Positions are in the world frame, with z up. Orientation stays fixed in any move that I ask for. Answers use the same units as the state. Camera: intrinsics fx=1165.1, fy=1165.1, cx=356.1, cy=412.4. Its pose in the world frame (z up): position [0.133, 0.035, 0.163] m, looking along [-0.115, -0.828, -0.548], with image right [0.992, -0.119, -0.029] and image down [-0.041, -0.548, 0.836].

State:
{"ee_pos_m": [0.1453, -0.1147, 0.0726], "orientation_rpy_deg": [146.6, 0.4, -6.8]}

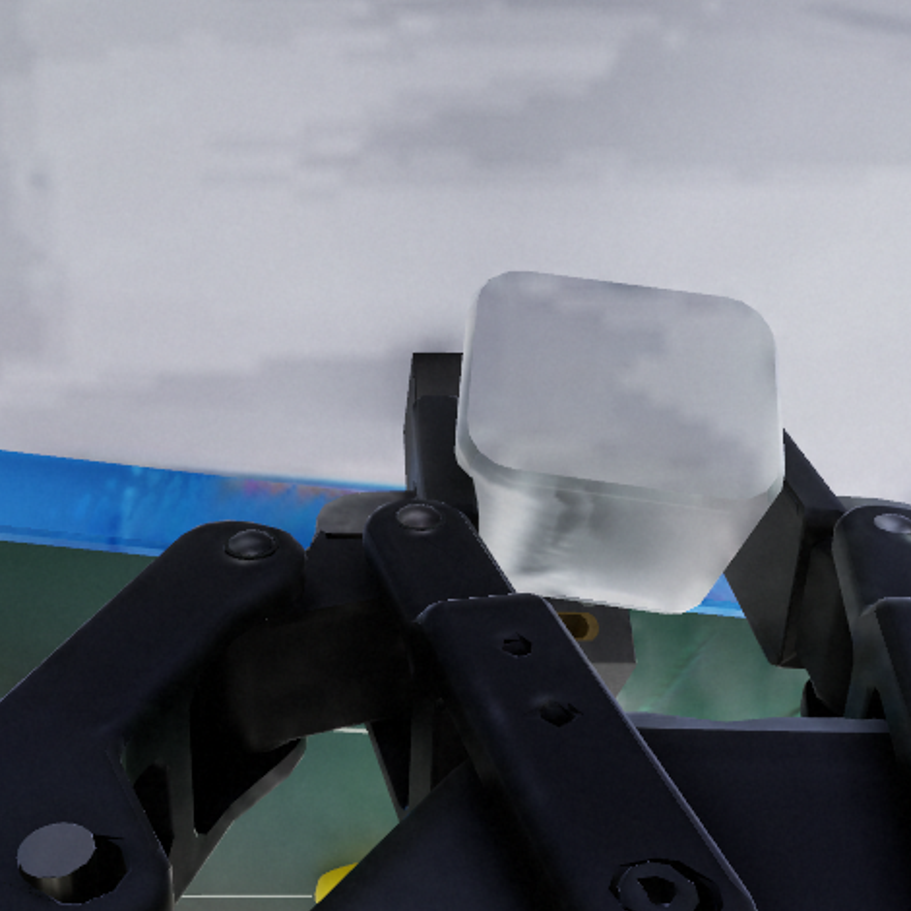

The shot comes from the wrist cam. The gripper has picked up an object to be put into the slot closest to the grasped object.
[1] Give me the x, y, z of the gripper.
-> [0.1453, -0.1147, 0.0726]

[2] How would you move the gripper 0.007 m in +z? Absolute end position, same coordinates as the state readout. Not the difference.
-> [0.1453, -0.1147, 0.0796]
